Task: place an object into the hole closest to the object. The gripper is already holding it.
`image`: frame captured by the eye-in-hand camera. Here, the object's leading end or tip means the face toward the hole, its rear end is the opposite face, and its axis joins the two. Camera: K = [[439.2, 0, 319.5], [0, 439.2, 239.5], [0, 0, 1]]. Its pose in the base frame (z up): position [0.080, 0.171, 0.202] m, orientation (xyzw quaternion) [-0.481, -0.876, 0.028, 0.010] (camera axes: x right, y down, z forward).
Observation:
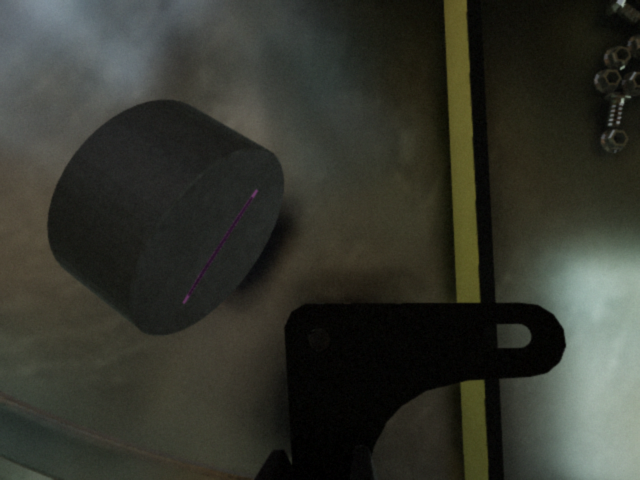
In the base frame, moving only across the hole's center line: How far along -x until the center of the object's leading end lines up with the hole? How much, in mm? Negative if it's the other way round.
4.3

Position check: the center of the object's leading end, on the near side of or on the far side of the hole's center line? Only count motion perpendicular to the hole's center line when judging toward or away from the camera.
far side

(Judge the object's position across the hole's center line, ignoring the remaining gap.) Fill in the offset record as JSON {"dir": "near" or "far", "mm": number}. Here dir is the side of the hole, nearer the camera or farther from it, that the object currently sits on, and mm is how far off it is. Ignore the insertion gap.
{"dir": "far", "mm": 1.6}

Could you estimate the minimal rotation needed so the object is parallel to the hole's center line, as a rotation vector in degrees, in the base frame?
[2, -2, 10]

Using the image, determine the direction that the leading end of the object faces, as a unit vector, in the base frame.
[-0.18, -0.96, -0.20]

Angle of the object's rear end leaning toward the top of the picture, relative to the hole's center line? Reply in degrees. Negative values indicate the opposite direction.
-9.8

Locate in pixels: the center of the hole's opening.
[220, 246]

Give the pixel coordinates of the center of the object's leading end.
[291, 311]

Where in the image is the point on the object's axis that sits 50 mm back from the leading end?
[423, 442]

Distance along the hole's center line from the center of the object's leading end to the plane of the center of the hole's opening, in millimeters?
30.2 mm

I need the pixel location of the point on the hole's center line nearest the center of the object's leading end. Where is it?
[298, 299]

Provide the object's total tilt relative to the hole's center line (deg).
10.3°
